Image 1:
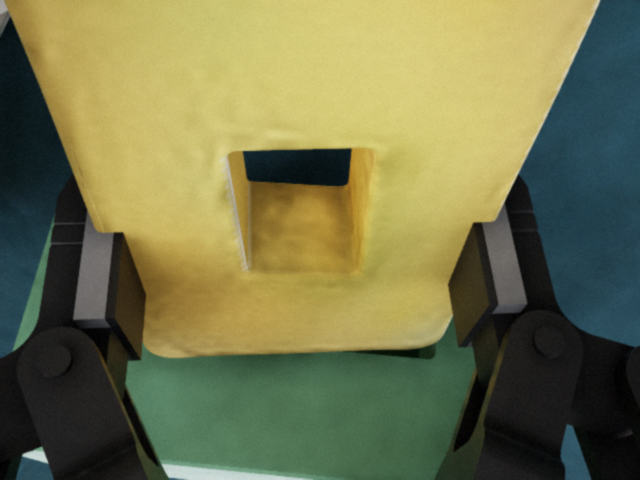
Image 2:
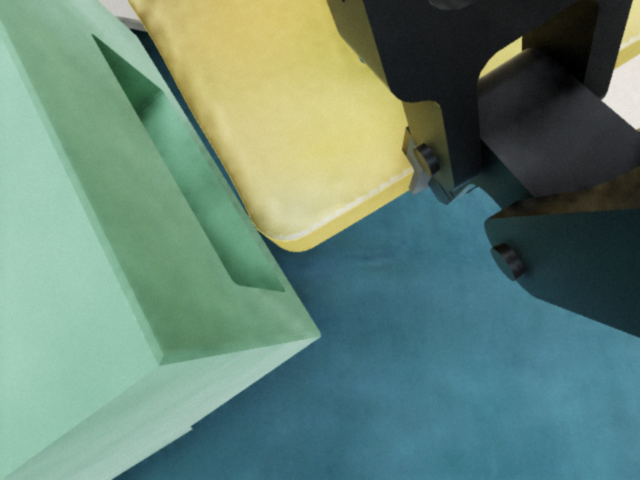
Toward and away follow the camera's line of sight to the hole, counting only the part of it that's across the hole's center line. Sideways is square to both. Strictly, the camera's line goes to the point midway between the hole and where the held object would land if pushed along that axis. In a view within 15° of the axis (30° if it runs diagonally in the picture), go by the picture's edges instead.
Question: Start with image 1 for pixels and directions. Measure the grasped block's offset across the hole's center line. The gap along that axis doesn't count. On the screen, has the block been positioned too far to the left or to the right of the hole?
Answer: It has been positioned too far to the left.
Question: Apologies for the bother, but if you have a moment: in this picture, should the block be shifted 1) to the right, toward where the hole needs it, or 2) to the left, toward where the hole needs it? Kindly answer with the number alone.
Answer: 1
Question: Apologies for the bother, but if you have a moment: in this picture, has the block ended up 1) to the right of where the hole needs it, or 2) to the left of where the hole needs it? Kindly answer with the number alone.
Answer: 2
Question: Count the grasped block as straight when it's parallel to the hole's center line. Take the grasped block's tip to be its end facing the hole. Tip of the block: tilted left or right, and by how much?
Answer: Left by 5°
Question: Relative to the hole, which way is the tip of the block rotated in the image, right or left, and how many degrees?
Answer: Left, 5 degrees
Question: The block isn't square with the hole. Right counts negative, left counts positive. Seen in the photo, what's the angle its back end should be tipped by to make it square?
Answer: 5°
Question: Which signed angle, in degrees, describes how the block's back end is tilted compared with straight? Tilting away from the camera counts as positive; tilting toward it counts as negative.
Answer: +8°
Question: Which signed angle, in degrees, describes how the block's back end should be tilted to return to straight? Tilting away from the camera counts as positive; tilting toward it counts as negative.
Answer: -8°
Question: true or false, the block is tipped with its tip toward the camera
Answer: true
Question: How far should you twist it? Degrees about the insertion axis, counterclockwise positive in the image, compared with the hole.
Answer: -9
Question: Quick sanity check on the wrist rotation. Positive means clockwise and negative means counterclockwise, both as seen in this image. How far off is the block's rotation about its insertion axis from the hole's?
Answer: -9°
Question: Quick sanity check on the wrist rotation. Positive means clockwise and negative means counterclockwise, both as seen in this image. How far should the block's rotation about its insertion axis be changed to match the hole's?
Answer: 9°
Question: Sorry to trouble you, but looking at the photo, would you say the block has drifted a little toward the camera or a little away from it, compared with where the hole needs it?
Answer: toward
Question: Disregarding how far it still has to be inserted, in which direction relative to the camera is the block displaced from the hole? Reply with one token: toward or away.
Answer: toward
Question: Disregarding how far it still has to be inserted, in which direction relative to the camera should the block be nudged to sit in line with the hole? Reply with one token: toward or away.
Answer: away
